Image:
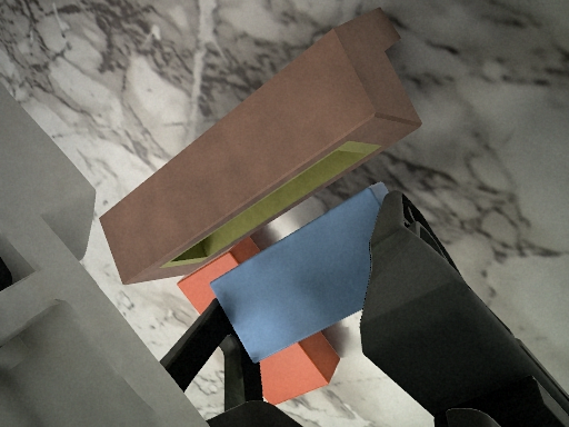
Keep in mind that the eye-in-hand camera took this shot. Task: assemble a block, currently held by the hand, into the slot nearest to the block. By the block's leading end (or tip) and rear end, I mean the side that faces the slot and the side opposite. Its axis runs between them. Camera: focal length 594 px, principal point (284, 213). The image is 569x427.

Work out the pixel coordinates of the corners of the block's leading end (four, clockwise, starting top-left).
(207, 283), (369, 186), (382, 180), (230, 272)
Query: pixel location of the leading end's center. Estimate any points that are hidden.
(292, 233)
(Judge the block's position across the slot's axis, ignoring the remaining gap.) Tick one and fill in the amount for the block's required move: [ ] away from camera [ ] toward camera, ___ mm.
Toward camera, 20.9 mm
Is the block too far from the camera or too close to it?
Too far from the camera, by 20.9 mm.
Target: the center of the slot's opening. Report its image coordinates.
(262, 211)
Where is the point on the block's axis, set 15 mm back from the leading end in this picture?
(317, 277)
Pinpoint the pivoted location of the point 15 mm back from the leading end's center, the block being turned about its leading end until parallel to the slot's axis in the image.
(312, 279)
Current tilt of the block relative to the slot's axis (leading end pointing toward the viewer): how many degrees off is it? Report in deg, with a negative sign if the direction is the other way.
9
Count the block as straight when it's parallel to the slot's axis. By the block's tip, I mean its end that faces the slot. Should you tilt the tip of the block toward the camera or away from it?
away
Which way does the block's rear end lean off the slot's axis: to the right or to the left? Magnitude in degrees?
6 degrees right
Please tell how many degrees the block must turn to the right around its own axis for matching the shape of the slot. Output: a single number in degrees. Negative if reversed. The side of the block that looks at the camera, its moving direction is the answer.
-6
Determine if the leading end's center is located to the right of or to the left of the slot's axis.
right
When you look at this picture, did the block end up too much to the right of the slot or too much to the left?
right
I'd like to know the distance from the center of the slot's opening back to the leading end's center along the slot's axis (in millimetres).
4.5
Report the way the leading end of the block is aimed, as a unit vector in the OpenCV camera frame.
[-0.50, -0.86, 0.07]
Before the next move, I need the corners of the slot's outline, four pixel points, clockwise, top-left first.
(169, 262), (336, 150), (367, 153), (206, 257)
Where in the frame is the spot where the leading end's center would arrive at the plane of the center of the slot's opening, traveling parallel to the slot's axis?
(286, 220)
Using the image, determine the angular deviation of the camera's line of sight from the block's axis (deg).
88
